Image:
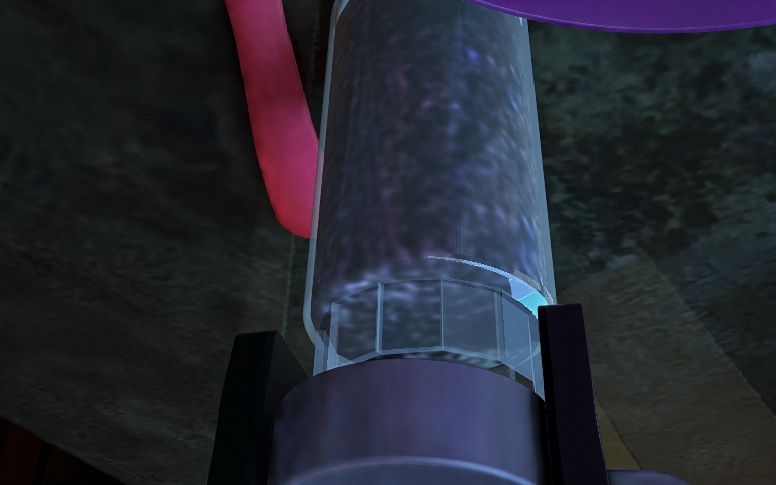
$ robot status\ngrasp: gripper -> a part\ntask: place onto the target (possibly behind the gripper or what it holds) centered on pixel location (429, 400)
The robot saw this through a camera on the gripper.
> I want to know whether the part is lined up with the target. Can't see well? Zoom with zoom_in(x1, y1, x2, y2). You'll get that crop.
zoom_in(190, 15, 660, 485)
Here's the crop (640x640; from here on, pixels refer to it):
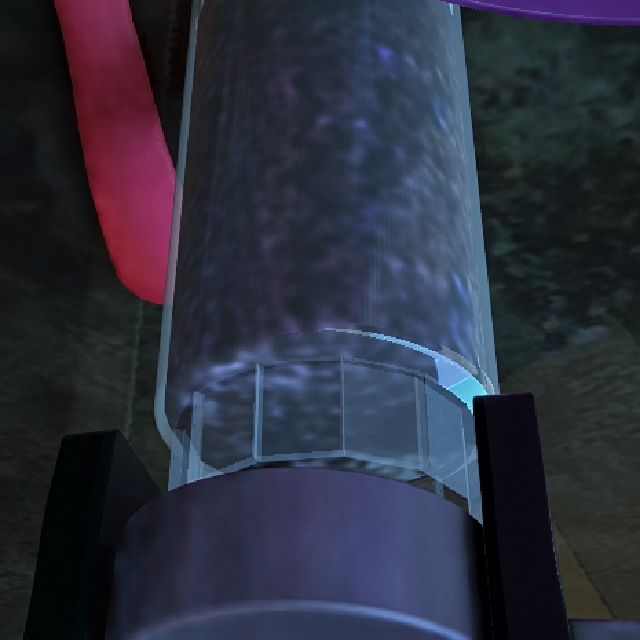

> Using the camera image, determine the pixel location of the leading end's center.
(305, 563)

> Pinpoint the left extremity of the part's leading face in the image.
(118, 558)

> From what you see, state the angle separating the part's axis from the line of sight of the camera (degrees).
64

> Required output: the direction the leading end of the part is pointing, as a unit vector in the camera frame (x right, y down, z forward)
[0.04, -0.78, 0.62]

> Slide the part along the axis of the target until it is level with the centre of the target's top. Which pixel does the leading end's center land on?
(306, 523)

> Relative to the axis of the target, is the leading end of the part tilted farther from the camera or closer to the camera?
farther

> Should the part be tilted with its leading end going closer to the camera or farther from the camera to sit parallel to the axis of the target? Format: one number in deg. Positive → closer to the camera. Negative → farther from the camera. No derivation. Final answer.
4

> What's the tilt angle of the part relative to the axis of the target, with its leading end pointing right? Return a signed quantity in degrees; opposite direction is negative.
1

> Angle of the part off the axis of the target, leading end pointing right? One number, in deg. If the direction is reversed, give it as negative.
1
